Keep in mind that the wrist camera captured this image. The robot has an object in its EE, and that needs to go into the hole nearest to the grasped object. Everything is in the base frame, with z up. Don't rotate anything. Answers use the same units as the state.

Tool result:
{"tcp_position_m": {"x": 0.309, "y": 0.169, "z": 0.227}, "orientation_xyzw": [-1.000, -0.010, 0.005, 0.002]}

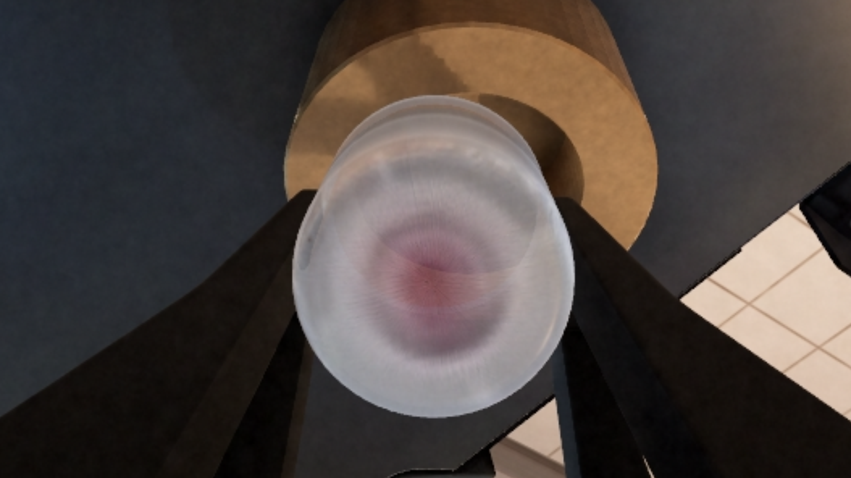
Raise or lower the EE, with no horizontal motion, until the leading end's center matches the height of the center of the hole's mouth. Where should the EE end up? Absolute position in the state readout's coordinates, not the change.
{"x": 0.309, "y": 0.169, "z": 0.217}
